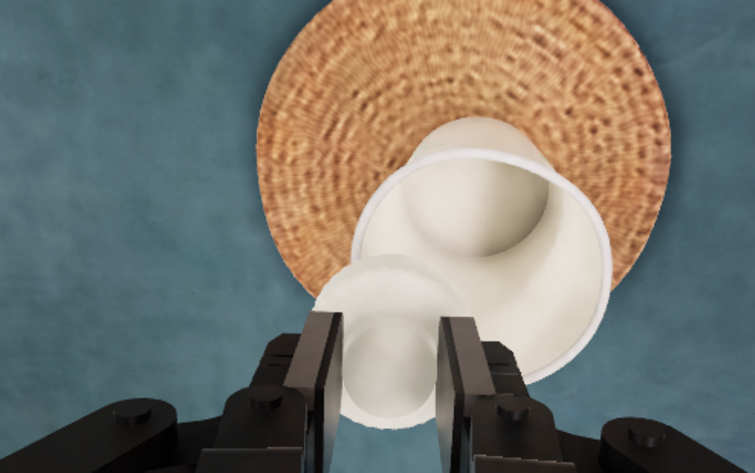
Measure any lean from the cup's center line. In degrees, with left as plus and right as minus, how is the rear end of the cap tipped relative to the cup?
-4°
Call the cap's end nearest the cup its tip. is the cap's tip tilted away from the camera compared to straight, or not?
yes
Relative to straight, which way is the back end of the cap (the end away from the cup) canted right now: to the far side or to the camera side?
Camera side
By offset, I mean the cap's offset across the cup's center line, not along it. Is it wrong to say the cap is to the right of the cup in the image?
Yes
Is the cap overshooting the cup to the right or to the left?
left
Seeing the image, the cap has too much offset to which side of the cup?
The left
